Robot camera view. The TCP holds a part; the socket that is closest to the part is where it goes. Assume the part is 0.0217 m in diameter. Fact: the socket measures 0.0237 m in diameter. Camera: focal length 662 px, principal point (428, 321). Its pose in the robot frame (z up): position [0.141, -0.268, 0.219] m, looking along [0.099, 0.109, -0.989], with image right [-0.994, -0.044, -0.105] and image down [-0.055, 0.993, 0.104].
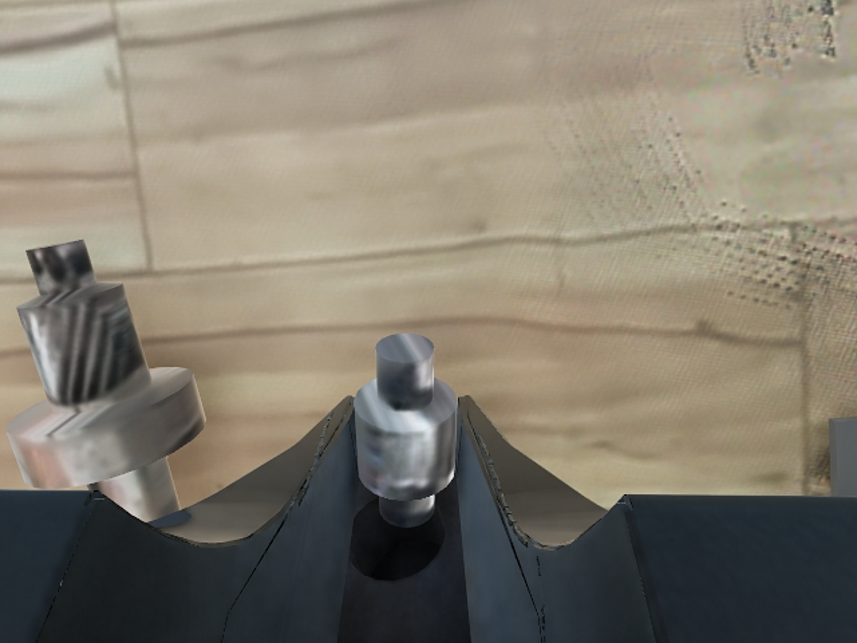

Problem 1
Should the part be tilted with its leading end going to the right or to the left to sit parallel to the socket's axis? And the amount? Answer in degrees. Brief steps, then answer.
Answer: Leading end at (407, 507)
30 mm back along its center line: (405, 400)
If it were straight, that would be at (376, 420)
The difference has a component of 34.8 px to the right
At about 4.79 px/mm, that's 34.8 / 4.79 = 7.3 mm
Its back end leans asin(7.3 / 30) = 14° that way, so its leading end points to the left
So: Right, 14°

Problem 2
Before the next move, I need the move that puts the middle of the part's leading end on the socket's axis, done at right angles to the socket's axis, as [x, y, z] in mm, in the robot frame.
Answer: [3.1, 2.7, 3.1]

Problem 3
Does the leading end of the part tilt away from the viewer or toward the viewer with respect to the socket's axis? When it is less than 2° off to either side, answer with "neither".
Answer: Toward

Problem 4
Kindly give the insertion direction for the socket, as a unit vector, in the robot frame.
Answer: [-0.17, 0.82, -0.55]

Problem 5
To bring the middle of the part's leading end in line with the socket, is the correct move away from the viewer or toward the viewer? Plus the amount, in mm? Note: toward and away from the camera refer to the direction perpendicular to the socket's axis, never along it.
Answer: Toward, 2.3 mm

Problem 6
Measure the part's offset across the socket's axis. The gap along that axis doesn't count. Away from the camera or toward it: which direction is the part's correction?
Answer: Toward the camera.

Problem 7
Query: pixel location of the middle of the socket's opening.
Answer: (395, 533)

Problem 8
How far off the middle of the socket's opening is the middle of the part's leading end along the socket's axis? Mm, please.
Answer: 4.5 mm

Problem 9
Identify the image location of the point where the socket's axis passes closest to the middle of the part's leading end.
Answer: (391, 522)

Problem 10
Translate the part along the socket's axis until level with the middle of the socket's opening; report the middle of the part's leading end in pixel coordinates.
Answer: (410, 518)
